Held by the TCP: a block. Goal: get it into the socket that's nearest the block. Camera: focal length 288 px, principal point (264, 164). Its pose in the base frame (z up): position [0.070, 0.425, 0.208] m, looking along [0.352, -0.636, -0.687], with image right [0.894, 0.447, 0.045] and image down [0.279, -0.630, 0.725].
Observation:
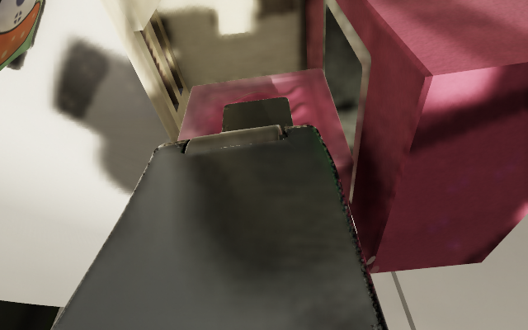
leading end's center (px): (334, 159)
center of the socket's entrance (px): (337, 95)
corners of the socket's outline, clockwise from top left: (325, 2), (363, 67), (348, 186), (324, 109)
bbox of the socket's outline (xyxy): [324, 2, 363, 186]
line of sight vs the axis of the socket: 78°
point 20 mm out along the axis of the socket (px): (291, 101)
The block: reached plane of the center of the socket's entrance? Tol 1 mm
no
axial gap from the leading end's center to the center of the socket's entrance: 6.2 mm
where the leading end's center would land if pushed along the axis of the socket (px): (349, 157)
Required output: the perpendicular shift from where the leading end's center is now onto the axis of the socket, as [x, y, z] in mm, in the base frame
[-7.3, 10.6, -25.4]
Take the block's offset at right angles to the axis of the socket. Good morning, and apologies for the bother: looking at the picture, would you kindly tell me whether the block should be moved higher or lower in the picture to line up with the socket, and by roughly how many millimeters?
Higher, by 26.4 mm
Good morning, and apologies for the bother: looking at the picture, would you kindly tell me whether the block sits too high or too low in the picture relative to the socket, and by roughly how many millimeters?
Too low, by 26.4 mm
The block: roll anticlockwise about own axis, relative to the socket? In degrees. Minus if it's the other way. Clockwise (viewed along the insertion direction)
0
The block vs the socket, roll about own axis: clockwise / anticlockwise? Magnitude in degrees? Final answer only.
0°
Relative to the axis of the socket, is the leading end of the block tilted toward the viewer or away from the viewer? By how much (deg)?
1° toward
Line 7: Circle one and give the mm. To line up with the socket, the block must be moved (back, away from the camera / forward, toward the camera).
Back, away from the camera, 10.9 mm
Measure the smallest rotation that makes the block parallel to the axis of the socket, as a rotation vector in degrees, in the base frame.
[-1, 1, 0]
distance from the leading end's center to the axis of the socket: 28.5 mm
